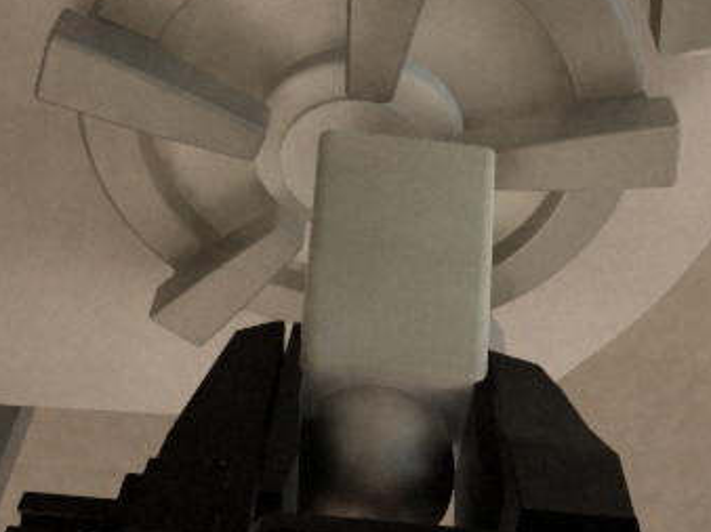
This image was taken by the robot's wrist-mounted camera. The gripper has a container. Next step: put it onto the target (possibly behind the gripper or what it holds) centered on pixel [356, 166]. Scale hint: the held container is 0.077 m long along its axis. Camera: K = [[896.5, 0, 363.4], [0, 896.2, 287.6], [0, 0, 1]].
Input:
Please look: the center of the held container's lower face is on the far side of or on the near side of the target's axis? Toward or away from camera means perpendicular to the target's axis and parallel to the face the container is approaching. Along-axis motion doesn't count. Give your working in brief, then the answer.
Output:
Leading end at (398, 203), target at (356, 166)
Gap along the axis ≈ 21.1 mm
Pushed straight on, it lands at (400, 142)
Its miss has a component of 26.2 px to the near side
Scale that way ≈ 3.52 px/mm
Offset = 26.2 / 3.52 = 7.4 mm
=> near side

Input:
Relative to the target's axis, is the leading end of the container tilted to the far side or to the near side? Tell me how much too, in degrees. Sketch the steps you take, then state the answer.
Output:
If it were straight, the container would be seen about 41° from end-on
It's seen about 41° from end-on
Its tail end leans 41 - 41 = 0°
=> 0°

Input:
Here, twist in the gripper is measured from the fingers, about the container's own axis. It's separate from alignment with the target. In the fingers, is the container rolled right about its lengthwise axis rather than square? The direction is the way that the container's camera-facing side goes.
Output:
yes

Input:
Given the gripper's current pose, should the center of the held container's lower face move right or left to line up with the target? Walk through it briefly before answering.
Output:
Leading end at (398, 203), target at (356, 166)
Gap along the axis ≈ 21.1 mm
Pushed straight on, it lands at (400, 142)
Its miss has a component of 42.7 px right
Scale that way ≈ 4.39 px/mm
Offset = 42.7 / 4.39 = 9.7 mm
=> left

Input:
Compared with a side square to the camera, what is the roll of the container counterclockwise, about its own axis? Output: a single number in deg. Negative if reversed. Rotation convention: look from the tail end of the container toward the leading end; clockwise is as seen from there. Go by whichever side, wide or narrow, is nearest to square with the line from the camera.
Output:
-4

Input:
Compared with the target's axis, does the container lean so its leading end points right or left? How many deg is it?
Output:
1° right
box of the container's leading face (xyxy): [311, 126, 497, 271]
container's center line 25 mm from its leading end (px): (392, 290)
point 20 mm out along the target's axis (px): (351, 224)
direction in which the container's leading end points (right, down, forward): [0.07, -0.72, 0.69]
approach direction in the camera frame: [0.05, -0.72, 0.69]
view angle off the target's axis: 38°
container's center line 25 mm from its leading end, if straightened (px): (395, 290)
